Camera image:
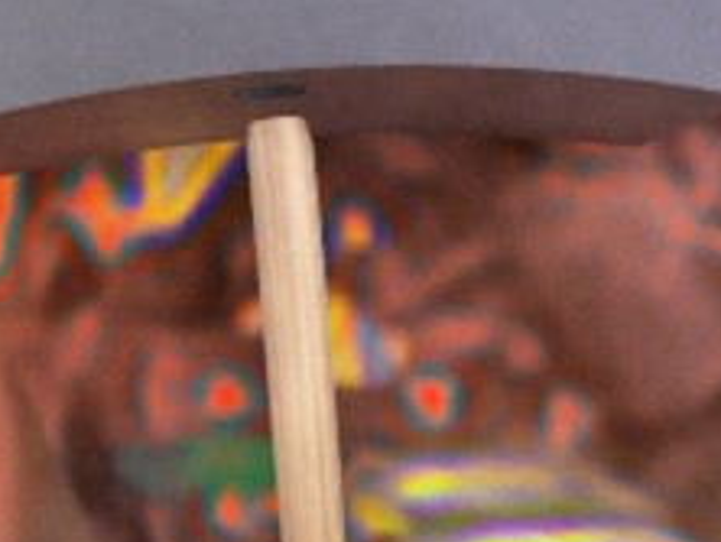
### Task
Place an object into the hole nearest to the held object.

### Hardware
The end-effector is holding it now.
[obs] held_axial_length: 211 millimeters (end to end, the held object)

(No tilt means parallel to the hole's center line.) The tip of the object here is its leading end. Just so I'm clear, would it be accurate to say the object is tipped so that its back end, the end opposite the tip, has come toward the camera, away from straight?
Yes

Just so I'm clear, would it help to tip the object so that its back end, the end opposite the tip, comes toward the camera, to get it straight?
No

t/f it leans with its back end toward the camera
true

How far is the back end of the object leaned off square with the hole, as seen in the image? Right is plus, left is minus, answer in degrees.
2°

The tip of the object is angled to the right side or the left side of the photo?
It is angled to the left side.

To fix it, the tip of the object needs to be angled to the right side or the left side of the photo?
It needs to be angled to the right side.
